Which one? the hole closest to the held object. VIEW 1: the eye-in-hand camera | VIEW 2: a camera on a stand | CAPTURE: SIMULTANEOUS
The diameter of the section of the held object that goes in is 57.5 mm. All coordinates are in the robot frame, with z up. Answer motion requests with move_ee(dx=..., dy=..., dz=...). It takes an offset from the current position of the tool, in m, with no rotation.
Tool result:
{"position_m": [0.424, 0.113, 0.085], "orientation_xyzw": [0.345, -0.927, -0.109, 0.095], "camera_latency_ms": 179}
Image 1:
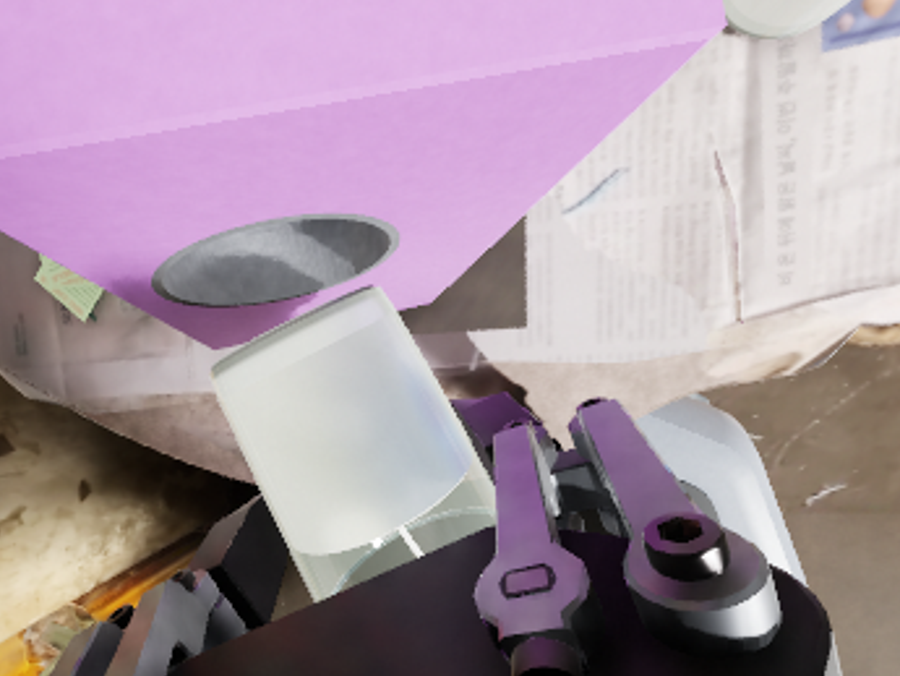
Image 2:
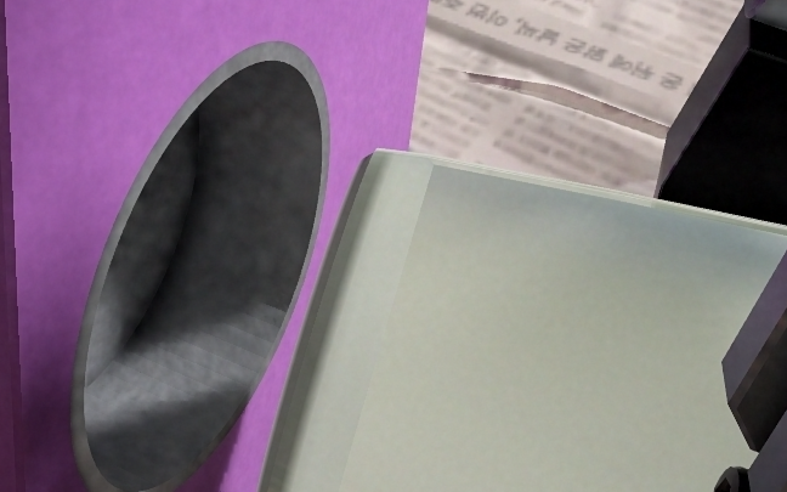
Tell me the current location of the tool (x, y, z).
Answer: [0.424, 0.113, 0.085]
